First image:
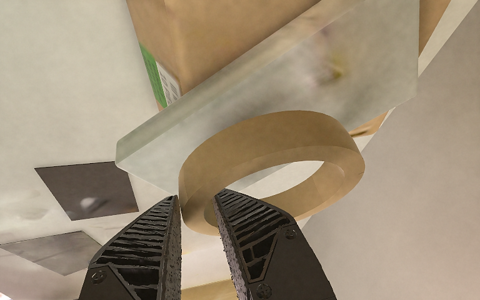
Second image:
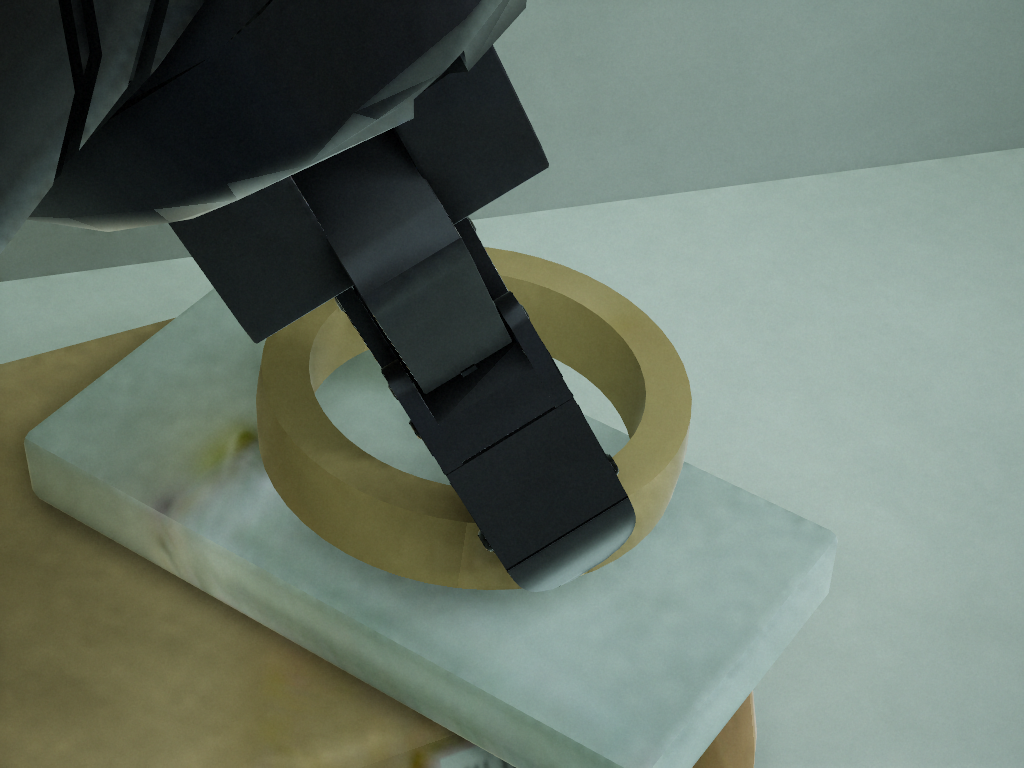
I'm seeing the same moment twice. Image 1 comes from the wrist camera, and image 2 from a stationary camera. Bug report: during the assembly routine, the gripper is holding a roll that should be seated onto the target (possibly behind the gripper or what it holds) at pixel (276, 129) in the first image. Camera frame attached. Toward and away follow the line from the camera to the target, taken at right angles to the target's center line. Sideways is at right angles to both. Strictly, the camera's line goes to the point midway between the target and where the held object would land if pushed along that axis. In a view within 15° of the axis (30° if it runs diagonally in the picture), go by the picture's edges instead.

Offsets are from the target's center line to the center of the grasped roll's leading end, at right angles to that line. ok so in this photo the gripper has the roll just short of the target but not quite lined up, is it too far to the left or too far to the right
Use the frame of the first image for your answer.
too far to the left
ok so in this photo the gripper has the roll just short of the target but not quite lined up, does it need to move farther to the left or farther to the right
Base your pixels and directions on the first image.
farther to the right
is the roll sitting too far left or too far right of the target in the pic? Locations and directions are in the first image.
too far left
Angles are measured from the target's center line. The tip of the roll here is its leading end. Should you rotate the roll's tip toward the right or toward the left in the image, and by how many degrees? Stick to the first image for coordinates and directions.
Toward the left, 3°
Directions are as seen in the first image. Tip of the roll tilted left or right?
Right
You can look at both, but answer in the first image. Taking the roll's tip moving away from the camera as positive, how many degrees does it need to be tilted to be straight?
5°
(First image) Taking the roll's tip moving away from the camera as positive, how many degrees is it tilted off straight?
-5°
